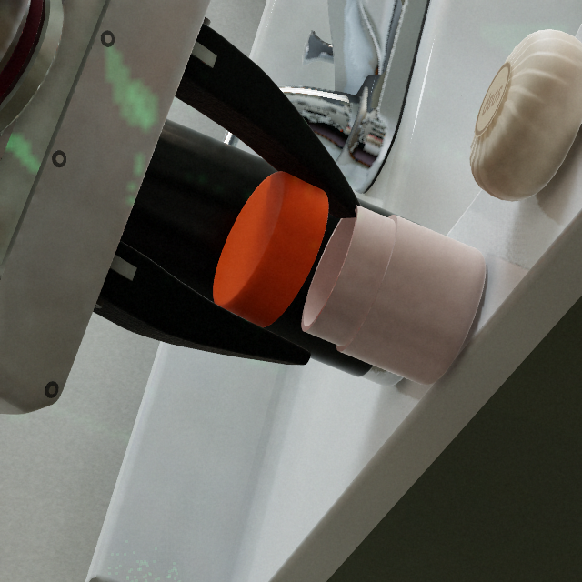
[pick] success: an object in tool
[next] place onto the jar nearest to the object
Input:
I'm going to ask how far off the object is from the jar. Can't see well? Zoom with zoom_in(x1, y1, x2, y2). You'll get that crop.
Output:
zoom_in(140, 140, 430, 430)
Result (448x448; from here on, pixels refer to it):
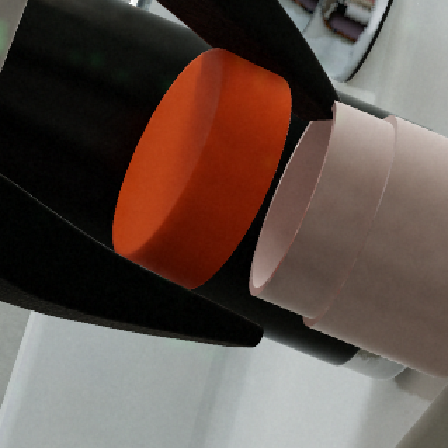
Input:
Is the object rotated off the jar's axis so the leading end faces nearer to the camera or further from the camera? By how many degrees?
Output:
8.4° further
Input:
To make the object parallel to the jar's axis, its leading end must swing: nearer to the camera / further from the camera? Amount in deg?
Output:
8.4° nearer
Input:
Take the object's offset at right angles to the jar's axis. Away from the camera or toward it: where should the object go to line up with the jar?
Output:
Away from it
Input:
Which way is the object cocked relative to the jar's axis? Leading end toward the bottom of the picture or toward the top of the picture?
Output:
down
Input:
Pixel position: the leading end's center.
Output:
(232, 183)
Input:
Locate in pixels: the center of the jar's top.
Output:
(292, 197)
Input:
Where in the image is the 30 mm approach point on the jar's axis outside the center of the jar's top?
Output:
(176, 149)
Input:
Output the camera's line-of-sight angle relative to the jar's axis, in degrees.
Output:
80.0
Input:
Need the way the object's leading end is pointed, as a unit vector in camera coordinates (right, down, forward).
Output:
[0.86, 0.40, 0.30]
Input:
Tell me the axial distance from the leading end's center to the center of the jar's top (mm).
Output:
16.1
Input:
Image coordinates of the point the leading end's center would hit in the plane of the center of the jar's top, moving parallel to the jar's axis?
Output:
(294, 209)
